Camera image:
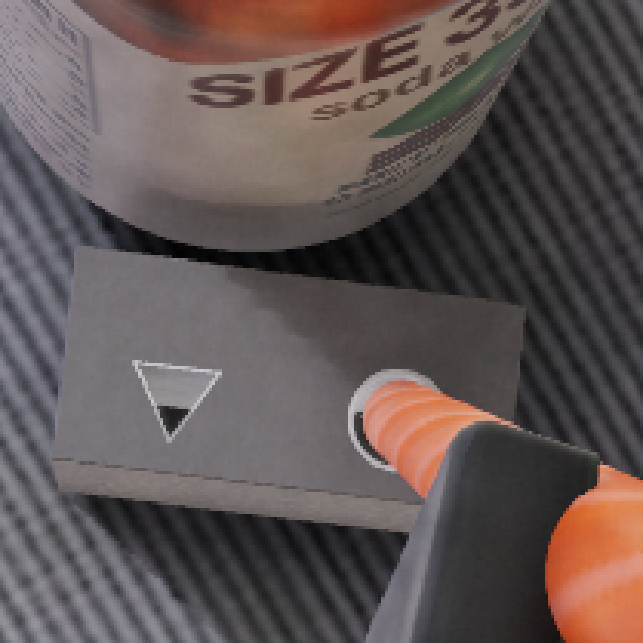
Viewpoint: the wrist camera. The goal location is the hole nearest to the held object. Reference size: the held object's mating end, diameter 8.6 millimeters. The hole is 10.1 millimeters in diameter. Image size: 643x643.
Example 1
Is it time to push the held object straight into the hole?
Not yet. Tilt the held object's top 2 deg right and 9 deg up in the image, pivoting on its lower end. Then slide it straight in.
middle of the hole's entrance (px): (398, 420)
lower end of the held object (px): (401, 419)
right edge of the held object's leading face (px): (441, 420)
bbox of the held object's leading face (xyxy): [362, 379, 441, 459]
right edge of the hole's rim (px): (444, 421)
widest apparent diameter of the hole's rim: 93 px
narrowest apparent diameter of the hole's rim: 91 px
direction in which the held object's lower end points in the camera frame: [-0.09, -0.14, 0.99]
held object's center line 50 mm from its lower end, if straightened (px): (461, 357)
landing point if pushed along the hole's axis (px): (400, 421)
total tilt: 9 deg
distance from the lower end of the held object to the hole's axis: 0.2 mm
